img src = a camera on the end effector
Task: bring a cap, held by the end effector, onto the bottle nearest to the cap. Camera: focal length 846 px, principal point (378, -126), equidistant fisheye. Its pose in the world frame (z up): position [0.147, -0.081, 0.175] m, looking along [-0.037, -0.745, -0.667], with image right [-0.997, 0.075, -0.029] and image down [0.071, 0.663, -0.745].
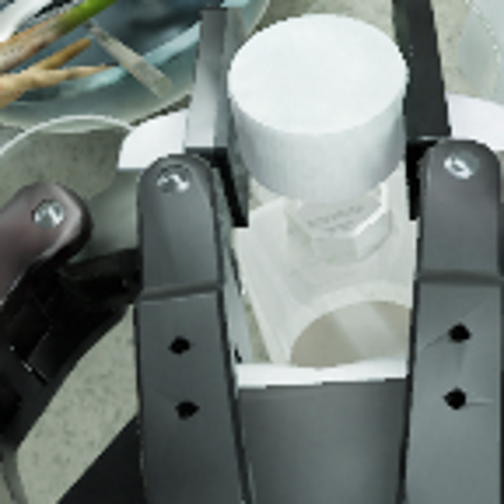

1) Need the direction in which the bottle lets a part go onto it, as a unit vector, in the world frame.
[0.00, 0.00, -1.00]
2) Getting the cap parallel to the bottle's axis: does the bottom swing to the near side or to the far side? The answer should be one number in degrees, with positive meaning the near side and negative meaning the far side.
-12
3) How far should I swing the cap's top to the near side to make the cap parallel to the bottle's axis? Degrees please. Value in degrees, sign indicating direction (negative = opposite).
12
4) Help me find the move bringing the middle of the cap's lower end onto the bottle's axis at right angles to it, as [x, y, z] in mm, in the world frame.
[0.3, -10.8, 0.0]
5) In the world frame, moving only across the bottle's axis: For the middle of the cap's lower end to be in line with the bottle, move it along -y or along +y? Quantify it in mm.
-y, 10.8 mm
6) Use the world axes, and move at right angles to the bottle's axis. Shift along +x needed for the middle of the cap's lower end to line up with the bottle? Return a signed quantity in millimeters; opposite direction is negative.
0.3
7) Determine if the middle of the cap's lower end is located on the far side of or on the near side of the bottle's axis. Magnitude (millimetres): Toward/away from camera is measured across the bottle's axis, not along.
Near side, 10.8 mm
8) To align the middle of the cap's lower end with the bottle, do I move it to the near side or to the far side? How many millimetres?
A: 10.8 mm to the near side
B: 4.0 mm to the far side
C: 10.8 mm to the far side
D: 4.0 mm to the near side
C
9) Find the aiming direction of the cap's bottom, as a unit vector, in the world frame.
[0.02, 0.21, -0.98]
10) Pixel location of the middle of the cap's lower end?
(323, 137)
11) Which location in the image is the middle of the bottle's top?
(335, 191)
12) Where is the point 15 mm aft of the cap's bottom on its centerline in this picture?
(317, 77)
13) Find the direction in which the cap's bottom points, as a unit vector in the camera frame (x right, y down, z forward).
[0.03, 0.87, 0.50]
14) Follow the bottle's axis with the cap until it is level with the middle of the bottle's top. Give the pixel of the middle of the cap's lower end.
(339, 233)
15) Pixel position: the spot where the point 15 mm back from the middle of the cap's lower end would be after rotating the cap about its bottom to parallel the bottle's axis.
(316, 91)
